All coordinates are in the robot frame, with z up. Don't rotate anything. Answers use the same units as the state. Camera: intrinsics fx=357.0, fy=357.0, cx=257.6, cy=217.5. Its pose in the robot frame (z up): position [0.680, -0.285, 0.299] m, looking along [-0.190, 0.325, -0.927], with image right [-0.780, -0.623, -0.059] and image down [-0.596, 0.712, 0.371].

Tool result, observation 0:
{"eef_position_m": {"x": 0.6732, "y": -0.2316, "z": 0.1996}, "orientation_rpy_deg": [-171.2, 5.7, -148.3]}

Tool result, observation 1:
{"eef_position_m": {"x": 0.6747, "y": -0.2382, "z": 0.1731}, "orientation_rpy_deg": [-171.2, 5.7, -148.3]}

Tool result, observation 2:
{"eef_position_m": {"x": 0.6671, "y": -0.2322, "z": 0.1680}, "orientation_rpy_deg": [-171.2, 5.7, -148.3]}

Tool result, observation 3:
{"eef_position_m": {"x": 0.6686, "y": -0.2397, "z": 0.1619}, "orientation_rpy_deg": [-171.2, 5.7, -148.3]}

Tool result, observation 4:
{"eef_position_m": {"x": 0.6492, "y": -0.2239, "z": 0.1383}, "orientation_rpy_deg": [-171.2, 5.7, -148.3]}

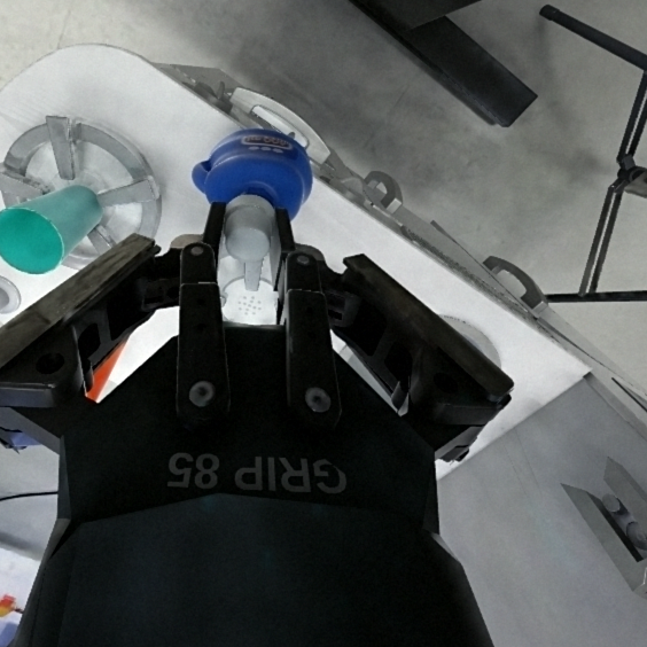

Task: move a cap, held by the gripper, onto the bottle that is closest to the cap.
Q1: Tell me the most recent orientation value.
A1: [-171.2, 5.7, -148.3]
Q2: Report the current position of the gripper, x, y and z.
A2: {"x": 0.6492, "y": -0.2239, "z": 0.1383}
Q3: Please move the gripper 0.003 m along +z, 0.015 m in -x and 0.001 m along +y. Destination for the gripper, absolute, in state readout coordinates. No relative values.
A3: {"x": 0.6342, "y": -0.2229, "z": 0.1413}
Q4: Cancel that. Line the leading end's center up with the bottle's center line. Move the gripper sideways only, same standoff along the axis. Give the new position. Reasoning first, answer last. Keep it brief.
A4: Now at {"x": 0.6492, "y": -0.2239, "z": 0.1383}
Move by {"x": -0.0013, "y": -0.0014, "z": 0.0000}
x: 0.6492 - 0.0013 = 0.6479
y: -0.2239 - 0.0014 = -0.2253
z: 0.1383 + 0.0000 = 0.1383
Answer: {"x": 0.6479, "y": -0.2253, "z": 0.1383}
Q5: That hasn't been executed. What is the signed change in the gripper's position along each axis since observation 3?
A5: {"x": -0.0194, "y": 0.0158, "z": -0.0236}
